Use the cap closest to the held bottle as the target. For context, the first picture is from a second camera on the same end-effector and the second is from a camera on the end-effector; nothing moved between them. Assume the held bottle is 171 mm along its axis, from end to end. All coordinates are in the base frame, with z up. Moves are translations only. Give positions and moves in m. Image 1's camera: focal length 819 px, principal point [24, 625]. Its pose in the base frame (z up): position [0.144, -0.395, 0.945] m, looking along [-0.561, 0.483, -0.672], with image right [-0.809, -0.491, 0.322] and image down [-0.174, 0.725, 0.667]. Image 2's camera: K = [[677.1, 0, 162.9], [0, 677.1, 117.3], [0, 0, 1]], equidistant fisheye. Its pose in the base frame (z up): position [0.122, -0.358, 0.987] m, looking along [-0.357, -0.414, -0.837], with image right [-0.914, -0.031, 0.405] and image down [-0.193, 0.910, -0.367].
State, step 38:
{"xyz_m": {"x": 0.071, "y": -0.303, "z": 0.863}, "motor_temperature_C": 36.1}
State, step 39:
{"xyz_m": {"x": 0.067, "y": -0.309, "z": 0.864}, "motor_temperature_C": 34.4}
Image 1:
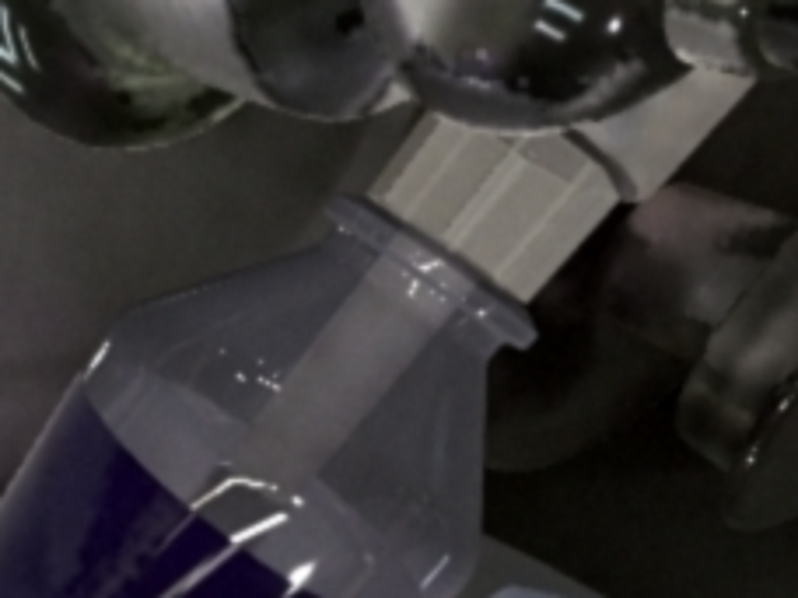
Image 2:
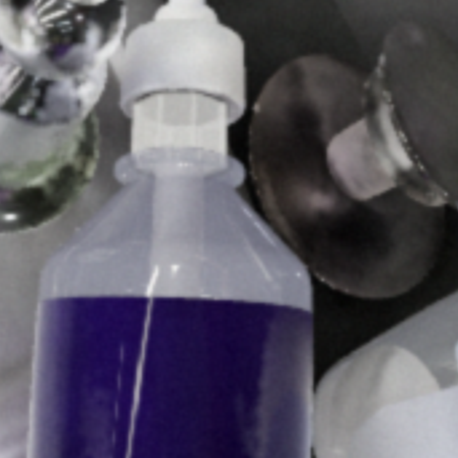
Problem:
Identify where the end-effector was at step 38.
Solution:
{"x": 0.071, "y": -0.303, "z": 0.863}

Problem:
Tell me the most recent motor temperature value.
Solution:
34.4 C
